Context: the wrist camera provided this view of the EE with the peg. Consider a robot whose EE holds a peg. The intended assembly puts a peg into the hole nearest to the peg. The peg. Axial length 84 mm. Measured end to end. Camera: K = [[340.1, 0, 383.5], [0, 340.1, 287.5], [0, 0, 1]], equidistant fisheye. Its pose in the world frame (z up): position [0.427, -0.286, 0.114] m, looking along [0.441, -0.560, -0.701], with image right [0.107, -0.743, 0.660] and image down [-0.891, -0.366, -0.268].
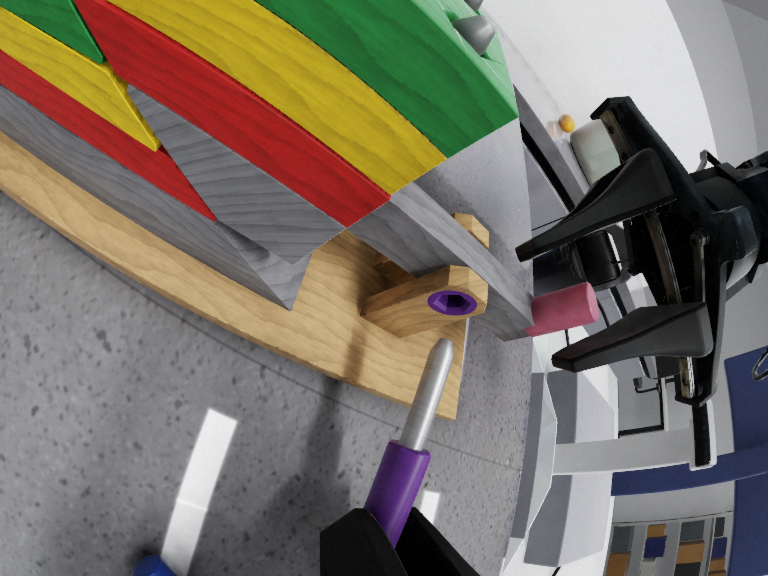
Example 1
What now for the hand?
Swing the peg's tail end 10° right and 13° towards the camera, pivoting on its leading end. Shift the peg 1 mm right. Then guide it straight in.

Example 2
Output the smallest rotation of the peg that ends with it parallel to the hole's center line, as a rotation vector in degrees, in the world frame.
[2, 16, -3]

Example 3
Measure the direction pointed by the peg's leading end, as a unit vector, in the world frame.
[0.96, -0.05, 0.28]

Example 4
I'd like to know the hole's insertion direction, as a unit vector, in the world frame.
[0.99, -0.12, 0.00]

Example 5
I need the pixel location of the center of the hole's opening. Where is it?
(452, 303)

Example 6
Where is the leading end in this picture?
(446, 339)

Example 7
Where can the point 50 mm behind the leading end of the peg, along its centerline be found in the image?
(395, 485)

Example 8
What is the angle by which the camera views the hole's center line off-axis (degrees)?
61°

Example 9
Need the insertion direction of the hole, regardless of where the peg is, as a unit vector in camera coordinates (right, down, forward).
[0.19, -0.84, 0.50]

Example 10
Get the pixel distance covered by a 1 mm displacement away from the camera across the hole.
1.4

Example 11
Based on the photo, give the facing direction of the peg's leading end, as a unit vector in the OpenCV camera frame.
[0.33, -0.91, 0.26]

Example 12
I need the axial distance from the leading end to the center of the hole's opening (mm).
13 mm

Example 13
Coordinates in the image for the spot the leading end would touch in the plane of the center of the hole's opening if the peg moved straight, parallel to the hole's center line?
(450, 303)

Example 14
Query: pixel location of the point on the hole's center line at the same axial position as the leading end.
(447, 339)

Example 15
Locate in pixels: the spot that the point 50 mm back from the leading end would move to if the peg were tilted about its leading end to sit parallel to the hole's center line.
(420, 498)

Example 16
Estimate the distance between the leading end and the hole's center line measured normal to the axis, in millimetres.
1 mm
